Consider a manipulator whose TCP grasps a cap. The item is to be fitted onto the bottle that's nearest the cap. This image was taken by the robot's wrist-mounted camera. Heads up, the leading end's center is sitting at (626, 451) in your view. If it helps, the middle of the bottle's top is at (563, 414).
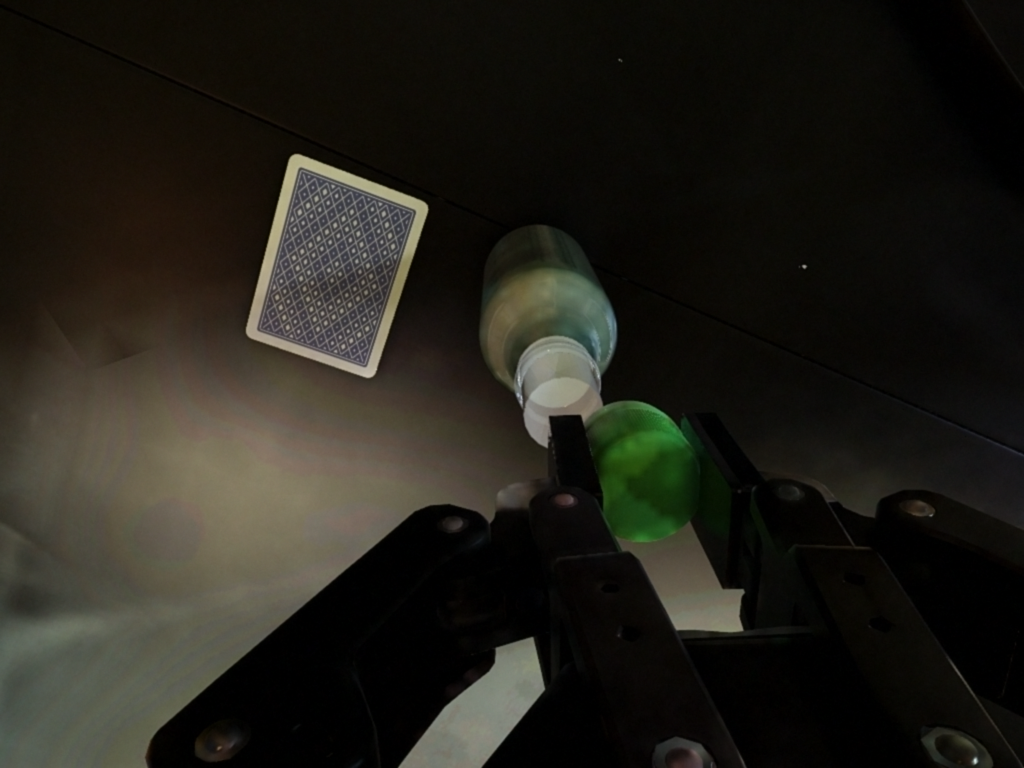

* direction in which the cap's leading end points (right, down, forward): [-0.02, -0.24, 0.97]
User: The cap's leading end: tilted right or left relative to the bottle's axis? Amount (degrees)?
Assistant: 3 deg left
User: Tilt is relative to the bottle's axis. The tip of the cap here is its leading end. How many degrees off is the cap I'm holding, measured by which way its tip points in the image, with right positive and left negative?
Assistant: -3°
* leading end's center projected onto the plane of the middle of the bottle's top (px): (613, 415)
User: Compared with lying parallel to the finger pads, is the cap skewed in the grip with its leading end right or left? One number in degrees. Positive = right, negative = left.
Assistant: 0
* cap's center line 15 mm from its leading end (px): (638, 474)
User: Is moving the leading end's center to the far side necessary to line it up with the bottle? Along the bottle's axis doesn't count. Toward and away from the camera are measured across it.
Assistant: no
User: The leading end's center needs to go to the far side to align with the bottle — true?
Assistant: no
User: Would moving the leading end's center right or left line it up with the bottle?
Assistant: left
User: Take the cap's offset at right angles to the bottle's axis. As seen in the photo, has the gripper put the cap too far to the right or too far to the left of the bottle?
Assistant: It has put it too far to the right.
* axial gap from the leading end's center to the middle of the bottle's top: 21.0 mm
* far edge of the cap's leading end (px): (638, 499)
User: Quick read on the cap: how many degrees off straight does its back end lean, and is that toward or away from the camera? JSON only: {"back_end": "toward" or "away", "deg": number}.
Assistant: {"back_end": "toward", "deg": 7}
